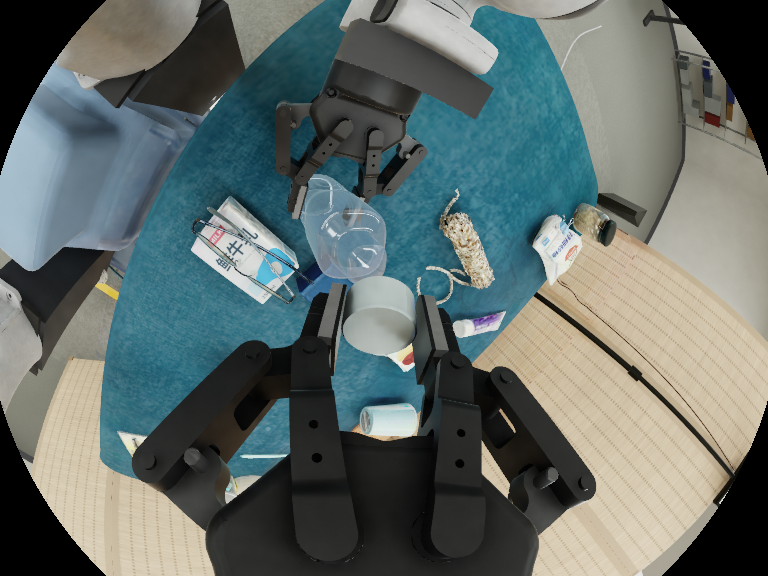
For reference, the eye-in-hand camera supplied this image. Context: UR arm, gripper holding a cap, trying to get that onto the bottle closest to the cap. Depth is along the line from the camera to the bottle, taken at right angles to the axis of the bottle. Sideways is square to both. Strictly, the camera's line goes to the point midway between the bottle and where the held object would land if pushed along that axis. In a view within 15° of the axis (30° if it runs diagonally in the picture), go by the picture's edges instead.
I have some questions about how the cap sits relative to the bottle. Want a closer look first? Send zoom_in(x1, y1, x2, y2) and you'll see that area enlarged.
zoom_in(310, 230, 440, 360)
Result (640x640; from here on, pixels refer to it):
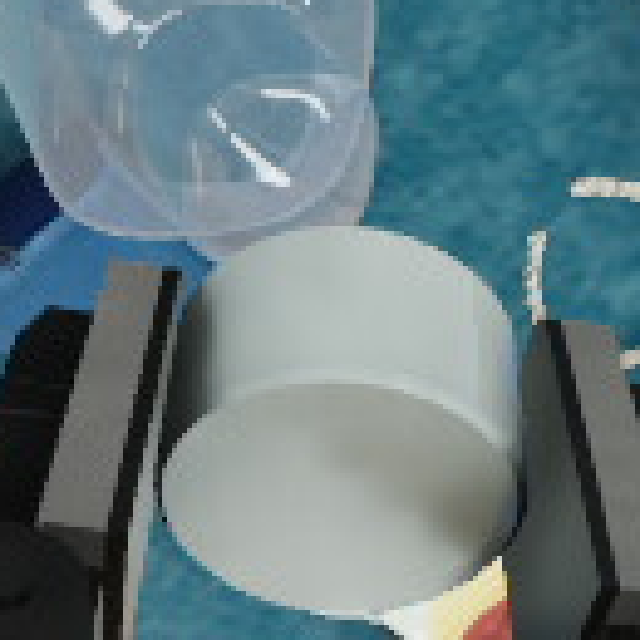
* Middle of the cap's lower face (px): (345, 363)
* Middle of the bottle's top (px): (281, 171)
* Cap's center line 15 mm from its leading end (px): (340, 481)
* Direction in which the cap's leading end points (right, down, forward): [0.02, -0.67, 0.75]
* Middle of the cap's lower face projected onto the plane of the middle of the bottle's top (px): (224, 187)
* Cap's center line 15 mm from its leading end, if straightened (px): (409, 456)
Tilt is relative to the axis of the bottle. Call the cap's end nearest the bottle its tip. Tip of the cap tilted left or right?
Right
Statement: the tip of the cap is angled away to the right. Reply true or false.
true
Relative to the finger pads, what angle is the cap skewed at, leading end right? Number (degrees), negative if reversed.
1
